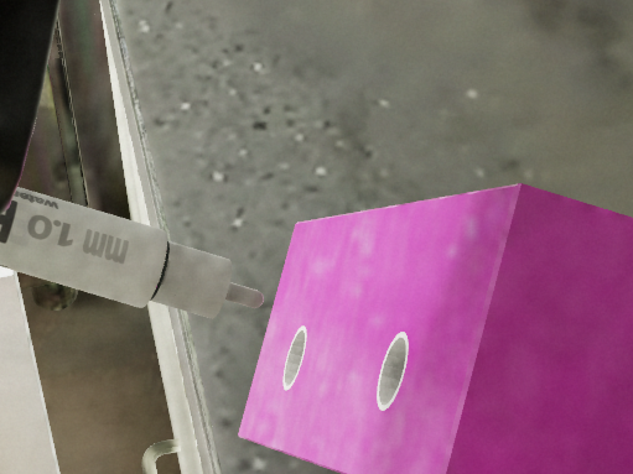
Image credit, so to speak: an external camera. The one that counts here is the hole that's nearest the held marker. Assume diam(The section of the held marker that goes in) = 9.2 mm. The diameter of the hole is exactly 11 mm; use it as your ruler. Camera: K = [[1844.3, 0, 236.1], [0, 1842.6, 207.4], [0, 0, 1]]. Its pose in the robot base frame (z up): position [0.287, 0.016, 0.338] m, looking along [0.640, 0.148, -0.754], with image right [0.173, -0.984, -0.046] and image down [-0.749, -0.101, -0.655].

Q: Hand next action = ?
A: Swing the held marker's rear end 4° to the far side, pivoting on its leading end. Shift the held marker 4.8 mm toward the bottom of the picture and 8.3 mm to the far side. Then push it straight in.
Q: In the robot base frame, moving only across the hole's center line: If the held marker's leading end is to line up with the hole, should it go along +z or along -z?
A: -z
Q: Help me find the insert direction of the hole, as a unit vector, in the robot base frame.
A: [0.07, -0.93, -0.36]
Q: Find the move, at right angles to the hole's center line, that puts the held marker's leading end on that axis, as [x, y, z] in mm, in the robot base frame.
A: [1.1, 3.5, -8.8]
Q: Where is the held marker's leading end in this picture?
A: [263, 301]
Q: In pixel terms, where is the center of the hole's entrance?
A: [392, 371]
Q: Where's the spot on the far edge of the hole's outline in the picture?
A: [382, 368]
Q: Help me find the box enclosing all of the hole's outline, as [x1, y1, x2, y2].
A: [379, 337, 405, 405]
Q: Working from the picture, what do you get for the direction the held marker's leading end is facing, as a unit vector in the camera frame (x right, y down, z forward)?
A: [0.92, 0.29, 0.26]
